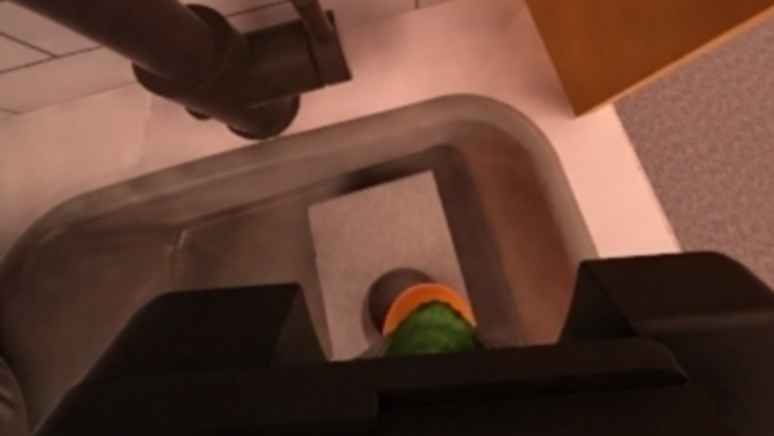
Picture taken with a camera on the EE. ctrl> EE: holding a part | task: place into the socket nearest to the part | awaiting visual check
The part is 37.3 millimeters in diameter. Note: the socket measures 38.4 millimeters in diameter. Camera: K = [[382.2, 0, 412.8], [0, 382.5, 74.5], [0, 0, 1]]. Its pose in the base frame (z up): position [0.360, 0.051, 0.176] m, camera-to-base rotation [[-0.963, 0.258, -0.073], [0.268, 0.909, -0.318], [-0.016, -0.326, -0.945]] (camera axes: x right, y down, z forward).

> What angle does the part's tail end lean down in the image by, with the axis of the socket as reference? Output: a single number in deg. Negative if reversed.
-5
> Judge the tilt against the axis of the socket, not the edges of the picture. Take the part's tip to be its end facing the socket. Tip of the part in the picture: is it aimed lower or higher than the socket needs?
lower
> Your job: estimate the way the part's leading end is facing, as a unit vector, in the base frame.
[0.02, 0.09, -1.00]
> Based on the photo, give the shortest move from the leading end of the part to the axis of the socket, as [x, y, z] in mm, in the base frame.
[9.4, -7.0, 0.0]
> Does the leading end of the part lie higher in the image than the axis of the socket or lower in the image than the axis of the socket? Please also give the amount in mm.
Lower, 4.2 mm
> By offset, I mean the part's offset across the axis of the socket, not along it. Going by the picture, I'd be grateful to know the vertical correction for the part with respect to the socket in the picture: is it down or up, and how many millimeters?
Up, 4.2 mm
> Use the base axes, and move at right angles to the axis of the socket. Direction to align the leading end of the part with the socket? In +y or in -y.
-y
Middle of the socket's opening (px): (404, 315)
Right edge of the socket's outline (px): (447, 315)
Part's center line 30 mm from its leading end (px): (430, 349)
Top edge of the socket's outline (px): (404, 267)
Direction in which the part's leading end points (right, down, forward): [0.02, 0.41, 0.91]
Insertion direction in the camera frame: [0.02, 0.33, 0.95]
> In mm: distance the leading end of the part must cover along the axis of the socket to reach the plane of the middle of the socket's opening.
Can't tell exactly from nearly end-on: roughly 0 to 12 mm. A look from the side would help.
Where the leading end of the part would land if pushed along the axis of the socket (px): (429, 326)
